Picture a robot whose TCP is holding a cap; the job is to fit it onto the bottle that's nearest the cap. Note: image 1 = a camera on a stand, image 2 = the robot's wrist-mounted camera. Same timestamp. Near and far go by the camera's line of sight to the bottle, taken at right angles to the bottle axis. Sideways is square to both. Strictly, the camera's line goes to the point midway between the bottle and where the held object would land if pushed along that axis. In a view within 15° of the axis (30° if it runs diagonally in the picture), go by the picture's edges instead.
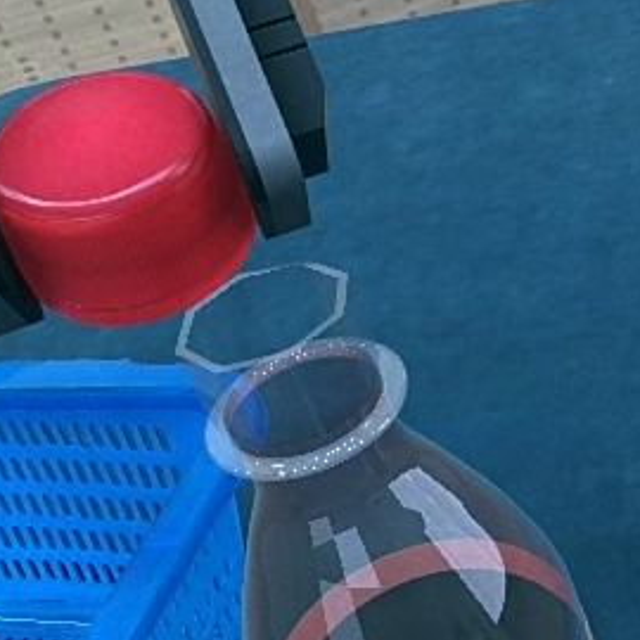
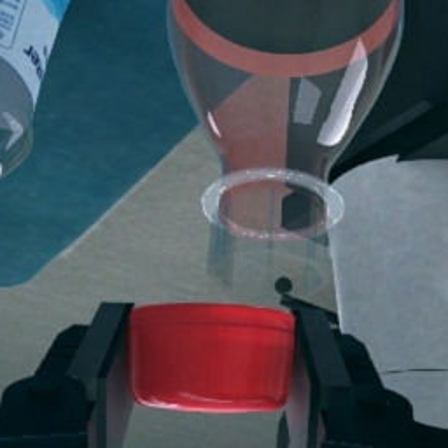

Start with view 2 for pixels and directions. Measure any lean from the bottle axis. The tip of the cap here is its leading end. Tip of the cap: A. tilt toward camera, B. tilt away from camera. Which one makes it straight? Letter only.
B
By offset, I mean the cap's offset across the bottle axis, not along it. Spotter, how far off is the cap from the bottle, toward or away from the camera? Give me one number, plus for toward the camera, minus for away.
+8.7 mm
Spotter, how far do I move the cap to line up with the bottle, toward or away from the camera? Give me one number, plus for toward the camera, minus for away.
-8.7 mm
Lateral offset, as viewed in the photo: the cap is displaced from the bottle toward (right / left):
Left
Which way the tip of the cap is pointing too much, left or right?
It points too much to the left.
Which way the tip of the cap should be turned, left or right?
It should be turned to the right.
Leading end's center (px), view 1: [142, 240]
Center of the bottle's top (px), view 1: [263, 313]
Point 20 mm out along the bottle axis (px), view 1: [204, 187]
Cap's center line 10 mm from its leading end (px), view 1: [115, 184]
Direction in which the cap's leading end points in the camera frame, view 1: [0.07, 0.55, 0.83]
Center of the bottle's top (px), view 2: [268, 277]
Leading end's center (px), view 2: [212, 313]
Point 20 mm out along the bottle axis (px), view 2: [263, 369]
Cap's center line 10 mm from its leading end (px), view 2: [210, 366]
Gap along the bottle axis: 12.7 mm
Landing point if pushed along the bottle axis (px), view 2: [218, 255]
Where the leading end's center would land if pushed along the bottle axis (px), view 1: [181, 314]
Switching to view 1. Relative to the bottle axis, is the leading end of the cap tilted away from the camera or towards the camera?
Away
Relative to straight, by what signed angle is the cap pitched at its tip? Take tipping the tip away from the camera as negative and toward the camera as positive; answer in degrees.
-15.5°
